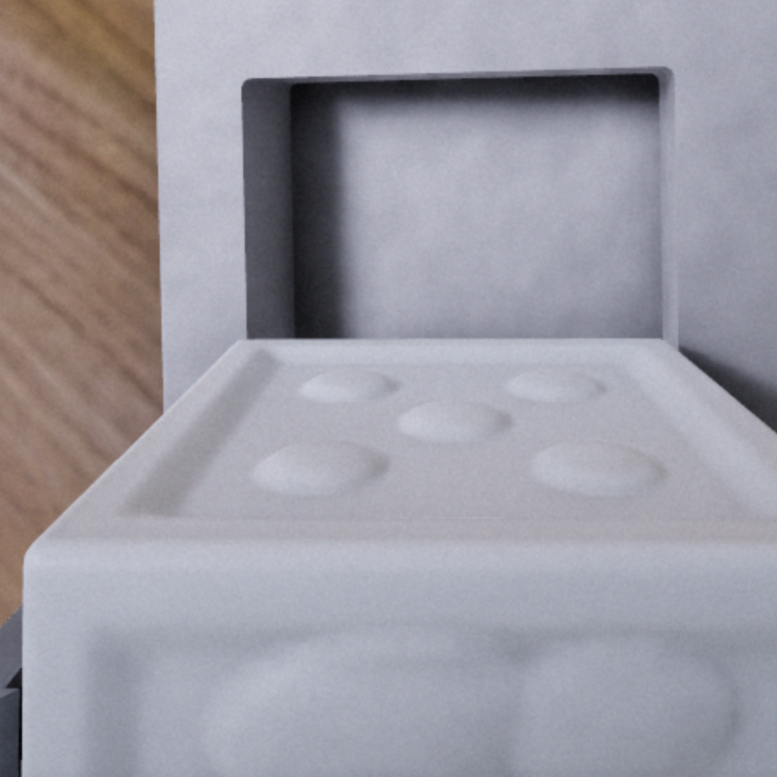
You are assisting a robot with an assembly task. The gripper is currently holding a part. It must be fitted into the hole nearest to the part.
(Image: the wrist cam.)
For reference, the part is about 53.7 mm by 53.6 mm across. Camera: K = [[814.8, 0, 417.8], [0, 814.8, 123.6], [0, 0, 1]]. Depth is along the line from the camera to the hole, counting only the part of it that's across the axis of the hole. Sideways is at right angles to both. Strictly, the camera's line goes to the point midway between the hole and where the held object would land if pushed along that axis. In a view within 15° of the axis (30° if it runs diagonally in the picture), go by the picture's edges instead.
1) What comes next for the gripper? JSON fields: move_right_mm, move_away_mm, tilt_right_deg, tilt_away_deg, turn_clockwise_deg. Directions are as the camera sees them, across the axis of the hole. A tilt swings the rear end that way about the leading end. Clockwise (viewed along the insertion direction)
{"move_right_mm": -12.5, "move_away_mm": -28.6, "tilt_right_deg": -8, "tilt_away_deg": 6, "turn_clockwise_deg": -1}
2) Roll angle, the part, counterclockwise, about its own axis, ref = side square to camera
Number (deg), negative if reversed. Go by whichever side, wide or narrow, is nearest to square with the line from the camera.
-2
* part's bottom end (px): [451, 556]
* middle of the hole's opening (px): [450, 291]
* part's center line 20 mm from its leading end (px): [456, 659]
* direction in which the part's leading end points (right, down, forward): [0.02, 0.03, 1.00]
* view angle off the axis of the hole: 15°
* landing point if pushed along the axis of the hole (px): [460, 527]
